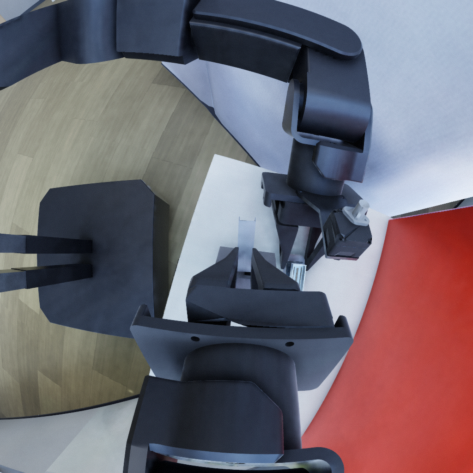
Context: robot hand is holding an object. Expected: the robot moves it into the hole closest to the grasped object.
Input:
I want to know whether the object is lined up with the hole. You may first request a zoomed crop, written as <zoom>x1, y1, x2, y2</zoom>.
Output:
<zoom>190, 220, 290, 320</zoom>
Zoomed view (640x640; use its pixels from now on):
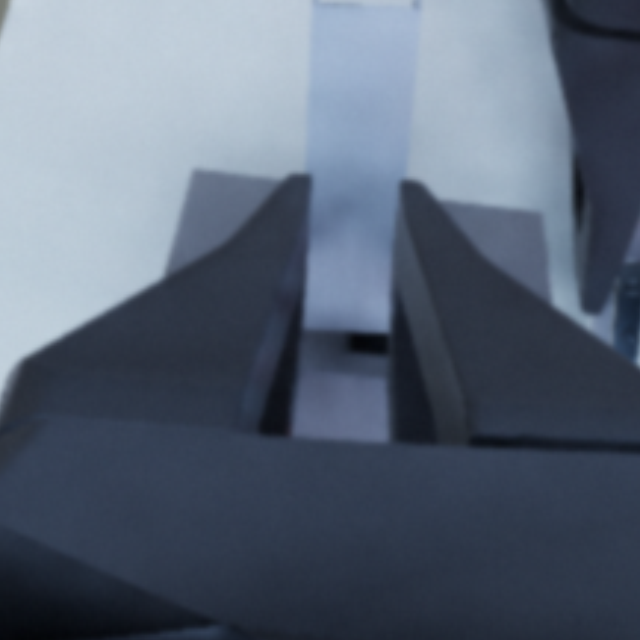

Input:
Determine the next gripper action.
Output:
Swing the object's tail end 3 degrees right and 5 degrees away from the camera, pivoting on its leading end. Shift the object 0.83 cm right. Then slide it straight in.

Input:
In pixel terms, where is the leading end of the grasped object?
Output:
(345, 315)

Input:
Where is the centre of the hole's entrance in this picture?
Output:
(402, 339)

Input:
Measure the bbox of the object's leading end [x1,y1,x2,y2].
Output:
[298, 297, 392, 333]

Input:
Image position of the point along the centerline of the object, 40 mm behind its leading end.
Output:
(362, 71)

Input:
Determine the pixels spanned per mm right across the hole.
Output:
7.2

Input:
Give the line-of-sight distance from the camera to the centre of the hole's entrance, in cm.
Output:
20.8 cm

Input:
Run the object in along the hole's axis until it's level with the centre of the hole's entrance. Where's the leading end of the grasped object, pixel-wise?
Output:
(343, 331)
